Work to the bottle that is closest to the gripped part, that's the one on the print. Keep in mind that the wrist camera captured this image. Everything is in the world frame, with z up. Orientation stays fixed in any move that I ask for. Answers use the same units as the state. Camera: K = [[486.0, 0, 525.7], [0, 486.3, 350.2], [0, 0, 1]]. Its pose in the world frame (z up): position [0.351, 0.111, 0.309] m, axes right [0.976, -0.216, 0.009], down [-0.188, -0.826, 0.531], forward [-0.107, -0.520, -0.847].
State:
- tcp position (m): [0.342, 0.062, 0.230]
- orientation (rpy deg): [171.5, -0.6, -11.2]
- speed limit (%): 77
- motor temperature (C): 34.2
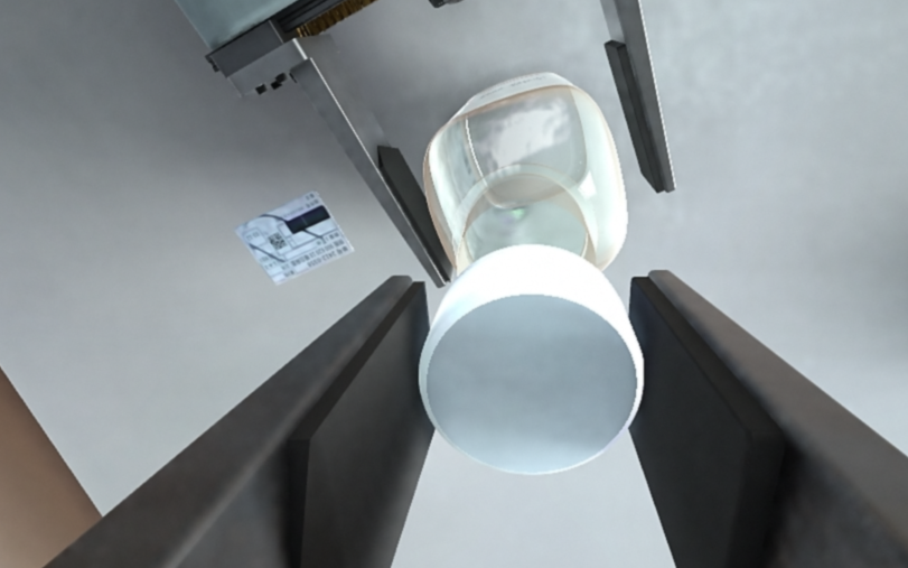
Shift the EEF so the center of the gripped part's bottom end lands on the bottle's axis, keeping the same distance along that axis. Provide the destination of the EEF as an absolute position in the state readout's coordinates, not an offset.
[0.342, 0.067, 0.230]
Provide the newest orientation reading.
[171.5, -0.6, -11.2]
